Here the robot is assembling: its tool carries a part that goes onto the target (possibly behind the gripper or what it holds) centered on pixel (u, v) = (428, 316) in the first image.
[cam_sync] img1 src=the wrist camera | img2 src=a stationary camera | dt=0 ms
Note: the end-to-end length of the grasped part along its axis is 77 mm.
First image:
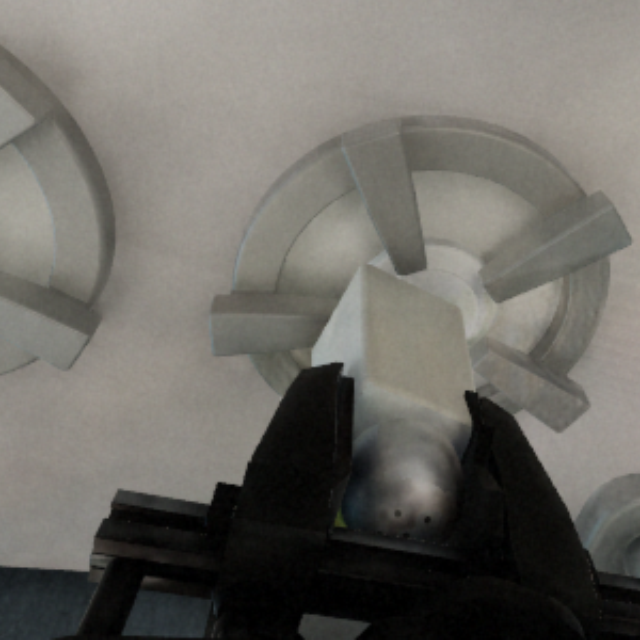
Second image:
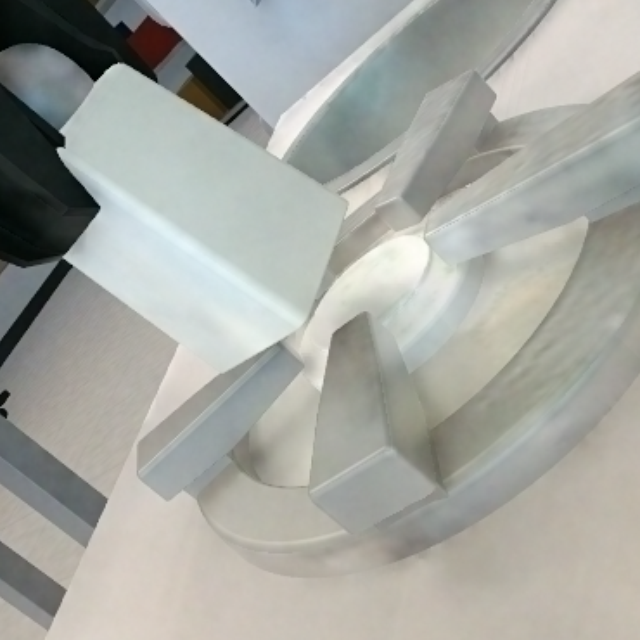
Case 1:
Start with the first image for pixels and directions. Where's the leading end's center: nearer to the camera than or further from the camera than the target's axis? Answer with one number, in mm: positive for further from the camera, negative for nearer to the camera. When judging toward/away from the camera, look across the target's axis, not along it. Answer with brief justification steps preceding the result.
The first image: leading end at (387, 331), target at (428, 316)
The second image: leading end at (283, 290), target at (365, 290)
Let g be the gap along the axis, d the offset away from the first image's camera, and s the offset to the right in the first image
s ≈ -13.7 mm
In the first image it looks 2.2 mm out along the axis: 0.6 g + 0.8 d + 0.04 s = 2.2
In the second image it looks 12.1 mm out along the axis: 0.91 g - 0.06 d + 0.4 s = 12.1
Solving: g = 18.6 mm, d = -10.5 mm
=> -10.5
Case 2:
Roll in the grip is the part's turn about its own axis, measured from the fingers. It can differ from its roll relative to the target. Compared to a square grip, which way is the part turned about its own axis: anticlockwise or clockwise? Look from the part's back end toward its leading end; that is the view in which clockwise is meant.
Clockwise
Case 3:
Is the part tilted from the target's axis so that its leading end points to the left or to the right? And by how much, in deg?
0°
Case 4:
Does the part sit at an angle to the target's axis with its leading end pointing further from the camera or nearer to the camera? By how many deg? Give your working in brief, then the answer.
If it were straight, the part would be seen about 38° from end-on
It's seen about 29° from end-on
Its back end leans 38 - 29 = 9° nearer to the camera, so its leading end points further from the camera
=> 9° further
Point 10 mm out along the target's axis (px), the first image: (431, 334)
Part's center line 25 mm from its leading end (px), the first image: (390, 376)
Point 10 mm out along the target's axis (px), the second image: (337, 262)
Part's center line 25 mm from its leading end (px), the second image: (190, 227)
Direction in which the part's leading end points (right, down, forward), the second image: [0.82, 0.54, 0.18]
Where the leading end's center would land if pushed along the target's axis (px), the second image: (340, 344)
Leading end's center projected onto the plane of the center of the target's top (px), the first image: (383, 296)
